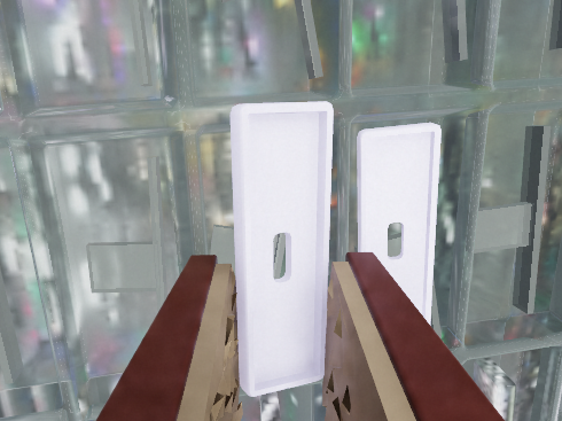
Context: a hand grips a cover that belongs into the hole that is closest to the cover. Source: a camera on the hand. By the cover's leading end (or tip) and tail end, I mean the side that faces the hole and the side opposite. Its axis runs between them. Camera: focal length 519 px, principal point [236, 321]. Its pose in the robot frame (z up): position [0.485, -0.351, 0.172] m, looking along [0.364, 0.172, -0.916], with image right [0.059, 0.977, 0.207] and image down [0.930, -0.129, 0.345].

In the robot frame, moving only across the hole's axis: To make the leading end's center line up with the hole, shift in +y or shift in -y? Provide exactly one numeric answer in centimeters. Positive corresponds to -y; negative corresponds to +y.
-0.3
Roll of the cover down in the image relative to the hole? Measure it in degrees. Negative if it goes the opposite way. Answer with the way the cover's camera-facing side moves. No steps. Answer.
-1
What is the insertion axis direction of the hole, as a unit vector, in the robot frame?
[0.00, 0.00, -1.00]
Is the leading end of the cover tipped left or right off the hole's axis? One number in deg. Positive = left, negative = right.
11
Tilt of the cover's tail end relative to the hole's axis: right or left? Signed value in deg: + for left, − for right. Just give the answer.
-11
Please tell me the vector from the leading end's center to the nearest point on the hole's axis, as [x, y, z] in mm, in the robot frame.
[4.5, 3.3, 0.0]
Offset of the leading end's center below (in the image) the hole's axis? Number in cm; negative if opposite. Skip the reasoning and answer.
-0.4
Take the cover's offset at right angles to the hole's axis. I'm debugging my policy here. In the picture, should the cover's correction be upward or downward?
Downward
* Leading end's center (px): [276, 255]
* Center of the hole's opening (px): [274, 261]
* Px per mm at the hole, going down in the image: 6.3
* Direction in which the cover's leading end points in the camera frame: [-0.39, -0.32, 0.86]
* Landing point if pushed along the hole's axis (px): [252, 235]
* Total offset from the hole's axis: 0.6 cm
